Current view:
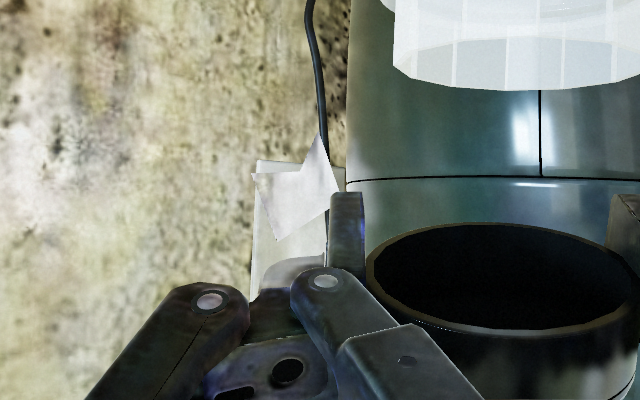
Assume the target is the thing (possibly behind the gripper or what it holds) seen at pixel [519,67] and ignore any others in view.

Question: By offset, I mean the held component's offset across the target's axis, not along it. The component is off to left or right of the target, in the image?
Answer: Left

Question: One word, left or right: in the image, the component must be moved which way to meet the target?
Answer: right

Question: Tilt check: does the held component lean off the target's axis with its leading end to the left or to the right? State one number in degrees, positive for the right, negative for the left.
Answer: 1

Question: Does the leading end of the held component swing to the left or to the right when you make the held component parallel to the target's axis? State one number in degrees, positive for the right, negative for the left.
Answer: -1

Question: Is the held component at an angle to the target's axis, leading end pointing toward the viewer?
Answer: Yes

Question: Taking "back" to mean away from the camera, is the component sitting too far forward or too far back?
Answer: too far back
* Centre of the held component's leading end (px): (497, 269)
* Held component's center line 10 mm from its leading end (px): (495, 313)
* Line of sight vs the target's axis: 78 degrees
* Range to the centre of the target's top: 15.2 cm
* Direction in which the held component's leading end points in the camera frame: [-0.03, -0.95, -0.33]
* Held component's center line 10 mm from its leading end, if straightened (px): (495, 318)
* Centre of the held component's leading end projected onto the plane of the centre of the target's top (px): (505, 73)
